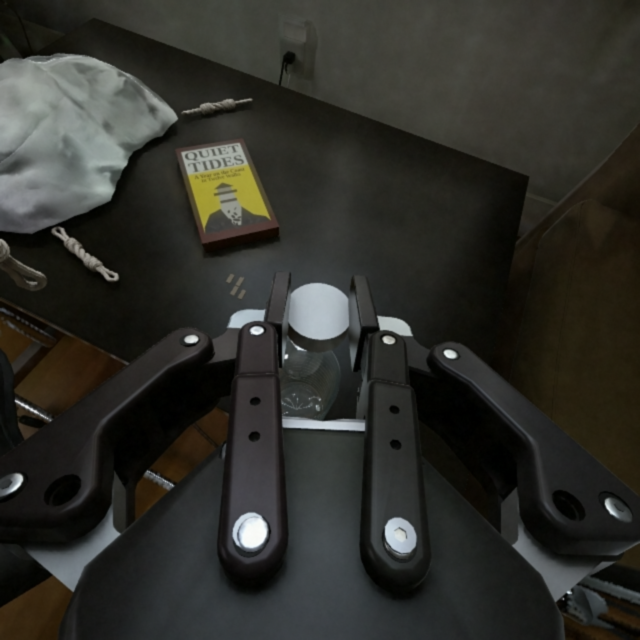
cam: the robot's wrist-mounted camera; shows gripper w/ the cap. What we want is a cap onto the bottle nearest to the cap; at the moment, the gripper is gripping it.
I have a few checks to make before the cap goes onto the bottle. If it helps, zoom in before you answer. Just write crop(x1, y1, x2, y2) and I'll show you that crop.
crop(240, 270, 380, 410)
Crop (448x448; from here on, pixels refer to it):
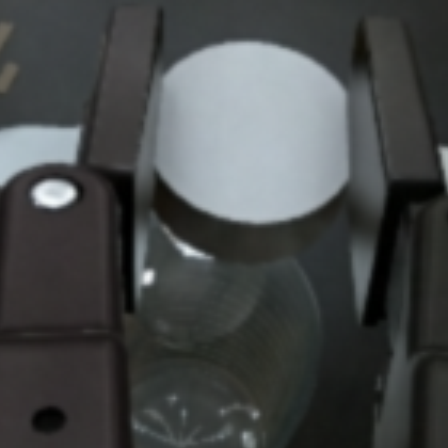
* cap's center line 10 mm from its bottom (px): (251,135)
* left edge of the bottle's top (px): (126,253)
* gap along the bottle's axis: 41 mm
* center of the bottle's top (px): (196,261)

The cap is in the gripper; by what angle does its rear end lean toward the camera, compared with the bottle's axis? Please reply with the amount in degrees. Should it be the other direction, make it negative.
-7

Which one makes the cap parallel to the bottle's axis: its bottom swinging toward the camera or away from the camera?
away
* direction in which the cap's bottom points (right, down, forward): [-0.09, 0.53, 0.84]

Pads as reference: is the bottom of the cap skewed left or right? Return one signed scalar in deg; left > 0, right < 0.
1

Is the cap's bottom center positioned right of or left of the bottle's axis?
right

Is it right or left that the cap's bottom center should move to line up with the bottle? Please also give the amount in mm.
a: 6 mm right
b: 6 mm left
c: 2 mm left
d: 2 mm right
b
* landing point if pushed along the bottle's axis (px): (229,268)
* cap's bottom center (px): (245,173)

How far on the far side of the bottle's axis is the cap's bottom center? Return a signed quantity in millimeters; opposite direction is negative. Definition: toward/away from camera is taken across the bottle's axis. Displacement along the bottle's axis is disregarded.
-1
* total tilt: 7°
